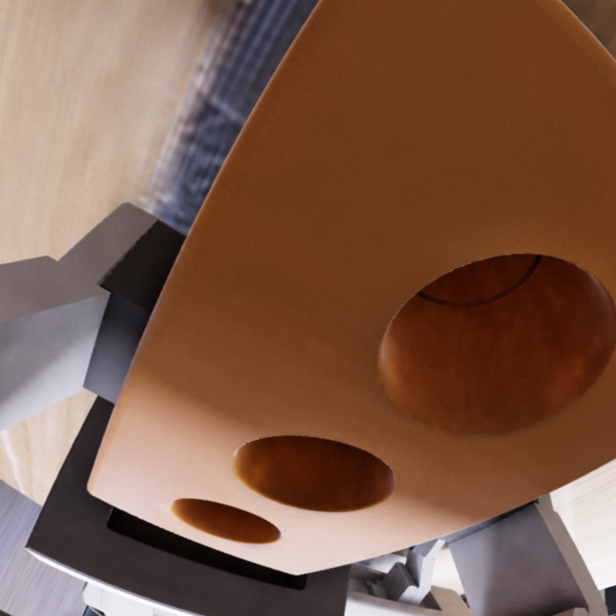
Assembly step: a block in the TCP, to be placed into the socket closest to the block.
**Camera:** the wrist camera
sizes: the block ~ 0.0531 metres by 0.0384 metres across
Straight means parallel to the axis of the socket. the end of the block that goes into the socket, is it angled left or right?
left

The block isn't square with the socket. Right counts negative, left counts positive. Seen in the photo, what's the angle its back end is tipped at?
-5°

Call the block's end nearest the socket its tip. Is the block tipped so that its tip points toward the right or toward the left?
Its tip points toward the left.

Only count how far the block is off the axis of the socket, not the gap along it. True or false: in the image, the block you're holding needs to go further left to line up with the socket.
False

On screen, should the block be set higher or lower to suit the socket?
lower

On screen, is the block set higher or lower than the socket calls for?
higher
